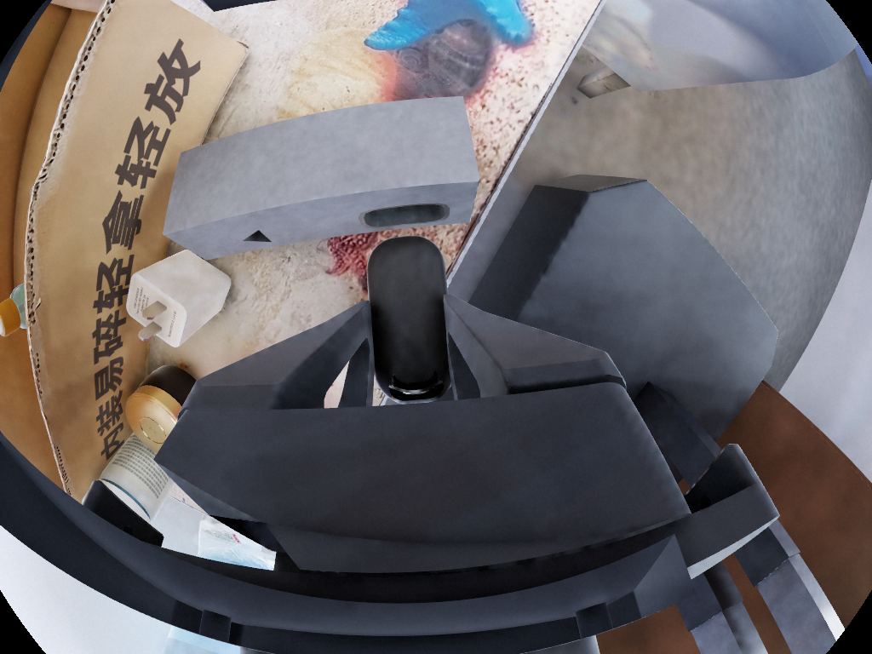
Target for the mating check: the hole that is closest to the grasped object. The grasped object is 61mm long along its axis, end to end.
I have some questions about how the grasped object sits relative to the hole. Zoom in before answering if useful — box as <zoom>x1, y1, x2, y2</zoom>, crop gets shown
<zoom>200, 120, 520, 440</zoom>
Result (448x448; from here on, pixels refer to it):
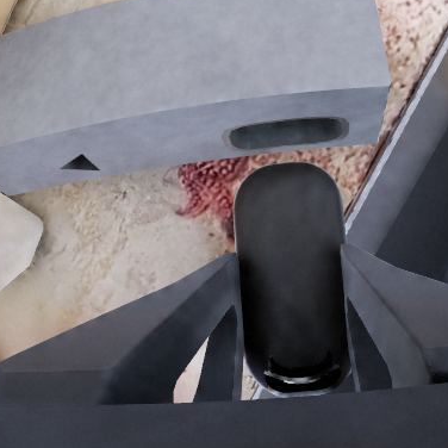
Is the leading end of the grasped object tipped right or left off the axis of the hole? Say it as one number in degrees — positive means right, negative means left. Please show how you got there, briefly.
Leading end at (284, 165)
50 mm back along its center line: (301, 352)
If it were straight, that would be at (300, 352)
The difference has a component of 0.7 px right
At about 3.98 px/mm, that's 0.7 / 3.98 = 0.2 mm
Its back end leans asin(0.2 / 50) = 0° that way
Answer: 0
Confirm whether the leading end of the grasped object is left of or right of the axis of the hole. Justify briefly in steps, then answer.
Leading end at (284, 165), hole at (285, 133)
Gap along the axis ≈ 8.8 mm
Pushed straight in, it lands at (282, 136)
Its miss has a component of 3.7 px left
Scale that way ≈ 3.64 px/mm
Offset = 3.7 / 3.64 = 1.0 mm
Answer: Left
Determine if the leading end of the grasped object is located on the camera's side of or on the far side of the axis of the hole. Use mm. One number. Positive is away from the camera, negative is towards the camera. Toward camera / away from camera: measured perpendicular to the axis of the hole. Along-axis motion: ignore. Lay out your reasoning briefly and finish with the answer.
Leading end at (284, 165), hole at (285, 133)
Gap along the axis ≈ 8.8 mm
Pushed straight in, it lands at (282, 136)
Its miss has a component of 2.8 px away from the camera
Scale that way ≈ 1.64 px/mm
Offset = 2.8 / 1.64 = 1.7 mm
Answer: +1.7
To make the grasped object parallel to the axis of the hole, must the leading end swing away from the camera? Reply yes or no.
Yes
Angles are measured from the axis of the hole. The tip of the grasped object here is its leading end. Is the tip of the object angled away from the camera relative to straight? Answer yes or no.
no
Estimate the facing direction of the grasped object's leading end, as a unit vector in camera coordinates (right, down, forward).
[-0.10, -0.99, 0.12]
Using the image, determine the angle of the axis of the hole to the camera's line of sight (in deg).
63 degrees
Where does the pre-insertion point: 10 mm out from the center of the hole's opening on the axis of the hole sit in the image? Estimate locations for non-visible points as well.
(288, 166)
